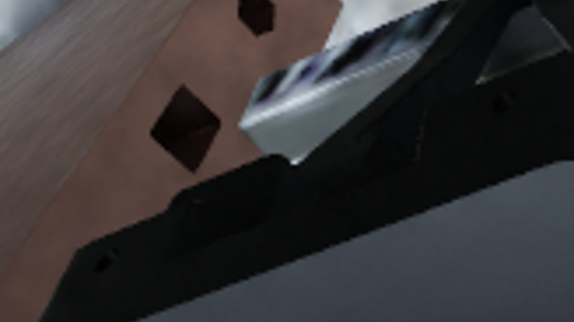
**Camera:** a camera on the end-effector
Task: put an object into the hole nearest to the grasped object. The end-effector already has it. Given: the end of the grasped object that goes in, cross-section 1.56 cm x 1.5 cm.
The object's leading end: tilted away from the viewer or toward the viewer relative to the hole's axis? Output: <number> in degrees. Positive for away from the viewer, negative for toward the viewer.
-7.9

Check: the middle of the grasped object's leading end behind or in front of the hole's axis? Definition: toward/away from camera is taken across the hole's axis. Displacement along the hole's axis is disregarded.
in front

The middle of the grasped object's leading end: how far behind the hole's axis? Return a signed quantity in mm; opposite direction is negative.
-9.2

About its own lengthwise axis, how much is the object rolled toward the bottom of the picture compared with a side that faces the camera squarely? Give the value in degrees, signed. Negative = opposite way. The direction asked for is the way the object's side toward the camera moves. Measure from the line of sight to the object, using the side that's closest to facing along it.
34.2
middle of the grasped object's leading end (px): x=265, y=123
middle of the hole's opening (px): x=187, y=128
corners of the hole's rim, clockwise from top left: x=181, y=82, x=223, y=122, x=194, y=175, x=148, y=134
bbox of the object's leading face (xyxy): [234, 77, 293, 171]
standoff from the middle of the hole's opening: 32.2 mm
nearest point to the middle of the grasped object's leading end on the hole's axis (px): x=283, y=85
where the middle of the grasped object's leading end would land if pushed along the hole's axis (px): x=166, y=165
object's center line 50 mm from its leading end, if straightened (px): x=443, y=47
